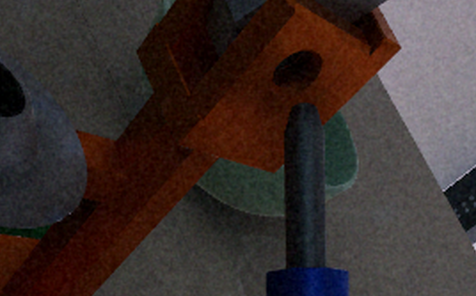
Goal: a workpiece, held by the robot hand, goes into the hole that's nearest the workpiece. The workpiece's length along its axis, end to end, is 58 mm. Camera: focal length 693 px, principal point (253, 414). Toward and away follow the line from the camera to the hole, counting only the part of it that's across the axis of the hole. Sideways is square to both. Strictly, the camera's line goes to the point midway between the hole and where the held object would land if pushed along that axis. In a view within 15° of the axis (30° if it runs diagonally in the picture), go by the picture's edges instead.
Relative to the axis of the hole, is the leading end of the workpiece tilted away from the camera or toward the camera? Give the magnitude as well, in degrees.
toward, 9°

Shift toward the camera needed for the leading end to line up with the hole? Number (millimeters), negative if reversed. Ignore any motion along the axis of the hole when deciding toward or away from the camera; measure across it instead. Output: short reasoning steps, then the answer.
Leading end at (303, 106), hole at (295, 73)
Gap along the axis ≈ 3.0 mm
Pushed straight in, it lands at (296, 90)
Its miss has a component of 15.2 px away from the camera
Scale that way ≈ 4.25 px/mm
Offset = 15.2 / 4.25 = 3.6 mm
Final answer: 3.6

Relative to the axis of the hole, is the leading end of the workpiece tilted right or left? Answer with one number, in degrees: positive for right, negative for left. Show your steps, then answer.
Leading end at (303, 106)
20 mm back along its center line: (305, 243)
If it were straight, that would be at (359, 220)
The difference has a component of 59.3 px left
At about 7.1 px/mm, that's 59.3 / 7.1 = 8.4 mm
Its back end leans asin(8.4 / 20) = 25° that way, so its leading end points right
Final answer: 25
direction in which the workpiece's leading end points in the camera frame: [-0.02, -1.00, -0.04]
